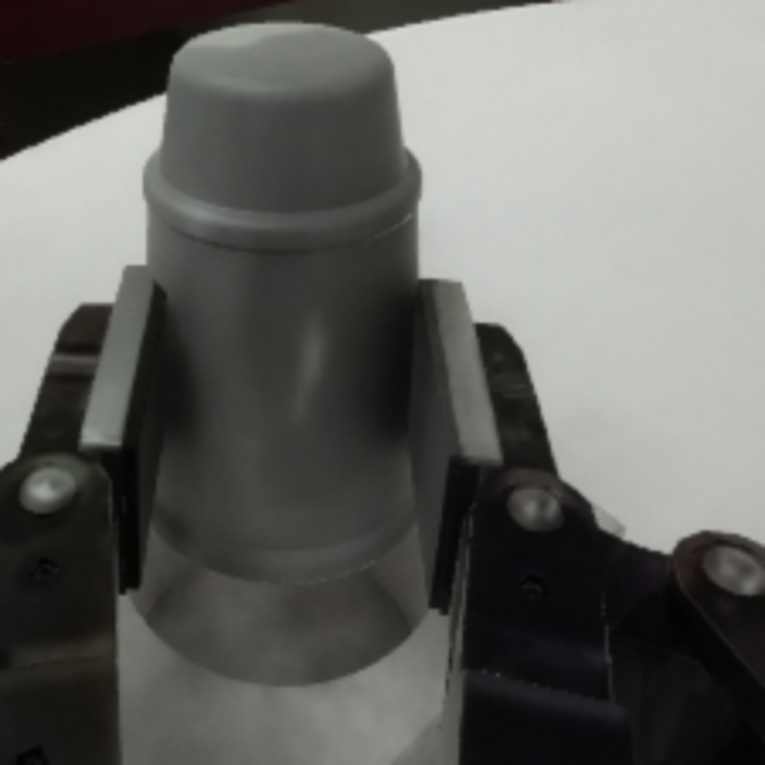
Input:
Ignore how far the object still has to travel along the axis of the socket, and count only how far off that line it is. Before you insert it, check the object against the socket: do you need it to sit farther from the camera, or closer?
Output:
Closer
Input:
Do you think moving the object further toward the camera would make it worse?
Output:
No
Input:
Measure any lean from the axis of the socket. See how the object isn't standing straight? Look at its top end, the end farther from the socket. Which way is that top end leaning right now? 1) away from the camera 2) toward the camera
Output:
1
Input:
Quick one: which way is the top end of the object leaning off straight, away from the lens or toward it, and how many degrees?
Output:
Away from the lens, 9°
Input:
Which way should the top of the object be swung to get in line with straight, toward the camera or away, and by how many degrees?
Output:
Toward the camera, 9°
